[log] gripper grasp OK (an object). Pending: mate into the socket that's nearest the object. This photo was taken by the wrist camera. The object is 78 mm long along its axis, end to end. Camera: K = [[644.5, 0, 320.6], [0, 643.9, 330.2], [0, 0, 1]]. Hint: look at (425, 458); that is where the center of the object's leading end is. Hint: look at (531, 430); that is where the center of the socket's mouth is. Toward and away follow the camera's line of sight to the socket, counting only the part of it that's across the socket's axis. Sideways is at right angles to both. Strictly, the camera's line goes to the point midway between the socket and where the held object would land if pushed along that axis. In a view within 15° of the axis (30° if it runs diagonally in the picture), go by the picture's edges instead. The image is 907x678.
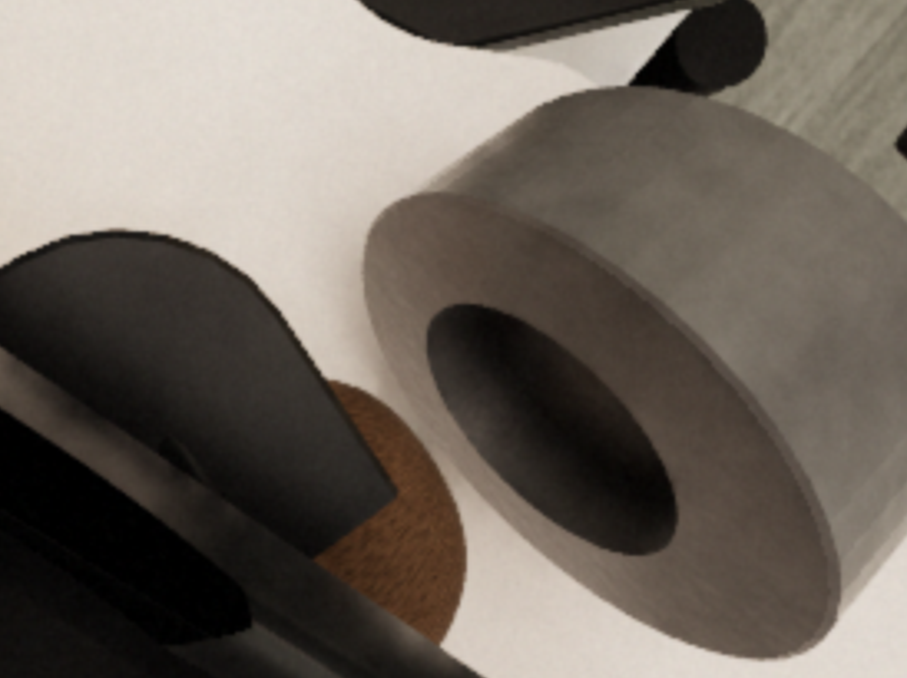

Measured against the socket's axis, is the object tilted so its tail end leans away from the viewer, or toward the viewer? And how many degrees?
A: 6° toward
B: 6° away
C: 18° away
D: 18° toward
B

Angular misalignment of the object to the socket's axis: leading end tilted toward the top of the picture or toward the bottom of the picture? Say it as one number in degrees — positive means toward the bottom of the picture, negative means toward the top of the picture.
7
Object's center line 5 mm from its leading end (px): (400, 474)
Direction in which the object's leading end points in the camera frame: [0.85, -0.51, 0.15]
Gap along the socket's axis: 19.0 mm
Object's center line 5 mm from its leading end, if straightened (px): (403, 477)
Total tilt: 9°
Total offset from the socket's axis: 8.5 mm
